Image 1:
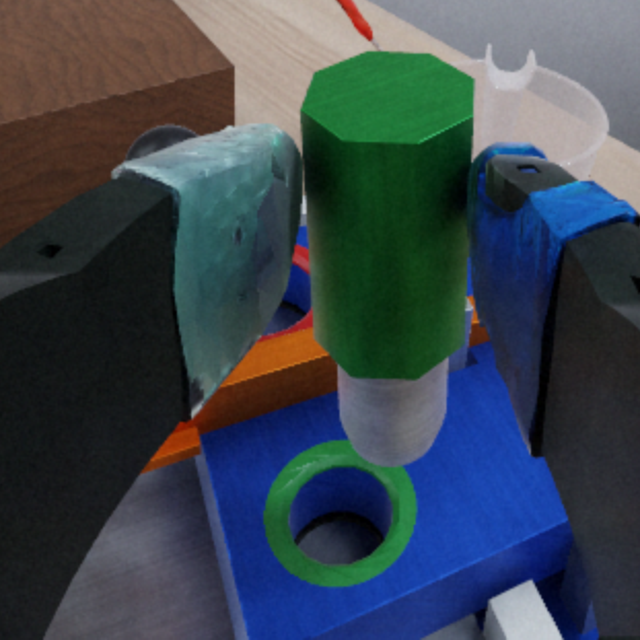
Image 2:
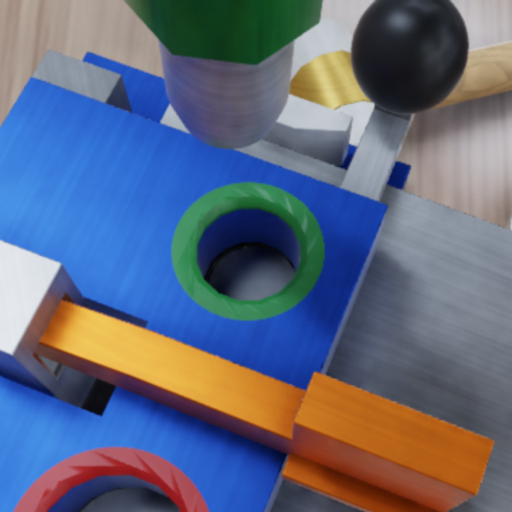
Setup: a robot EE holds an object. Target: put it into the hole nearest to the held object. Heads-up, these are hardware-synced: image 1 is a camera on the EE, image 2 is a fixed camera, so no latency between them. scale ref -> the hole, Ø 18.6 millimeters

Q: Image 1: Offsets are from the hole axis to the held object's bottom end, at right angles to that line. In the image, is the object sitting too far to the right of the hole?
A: Yes
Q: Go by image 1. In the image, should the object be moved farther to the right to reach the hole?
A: No
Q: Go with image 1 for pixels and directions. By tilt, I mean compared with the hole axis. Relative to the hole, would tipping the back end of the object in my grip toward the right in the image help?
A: Yes
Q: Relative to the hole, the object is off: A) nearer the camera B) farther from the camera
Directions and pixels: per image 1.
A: A
